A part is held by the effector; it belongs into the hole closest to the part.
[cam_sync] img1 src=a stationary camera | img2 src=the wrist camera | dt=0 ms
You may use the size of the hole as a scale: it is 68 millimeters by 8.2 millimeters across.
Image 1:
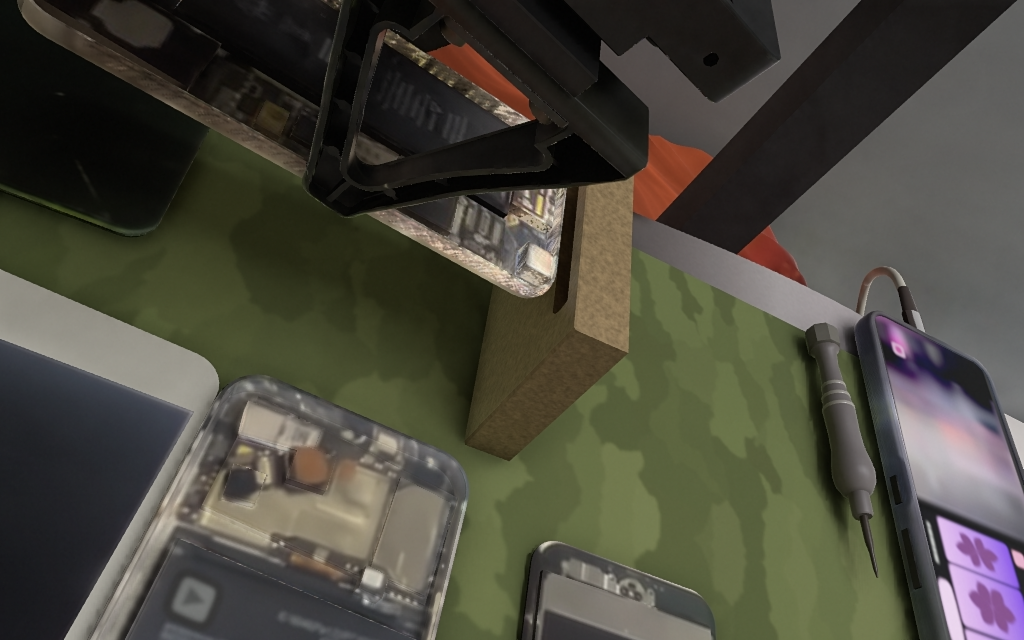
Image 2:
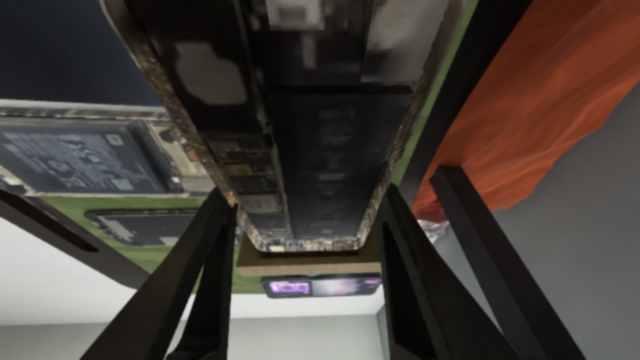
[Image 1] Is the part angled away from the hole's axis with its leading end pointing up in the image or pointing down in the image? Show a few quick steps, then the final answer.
Leading end at [559, 223]
50 mm back along its center line: [409, 133]
If it were straight, that would be at [400, 148]
The difference has a component of 17.3 px up in the image
At about 3.74 px/mm, that's 17.3 / 3.74 = 4.6 mm
Its tail end leans asin(4.6 / 50) = 5° that way, so its leading end points down in the image
Answer: Down

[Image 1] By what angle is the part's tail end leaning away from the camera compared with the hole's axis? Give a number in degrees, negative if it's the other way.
-4

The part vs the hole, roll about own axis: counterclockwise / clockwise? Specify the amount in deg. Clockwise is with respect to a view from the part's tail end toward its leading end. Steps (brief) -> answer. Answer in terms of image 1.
Across its leading end, its midline runs from [552, 229] to [565, 217]
Matched to the hole, that would run from [552, 229] to [565, 217]
So it's rolled about 0°
Answer: 0°
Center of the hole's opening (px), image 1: [568, 223]
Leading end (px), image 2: [310, 247]
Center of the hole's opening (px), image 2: [310, 251]
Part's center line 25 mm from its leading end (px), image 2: [308, 231]
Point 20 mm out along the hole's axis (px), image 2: [309, 235]
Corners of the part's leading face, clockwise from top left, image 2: [267, 243], [352, 241], [353, 250], [266, 252]
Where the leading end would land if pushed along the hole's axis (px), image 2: [310, 248]
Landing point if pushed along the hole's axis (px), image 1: [566, 227]
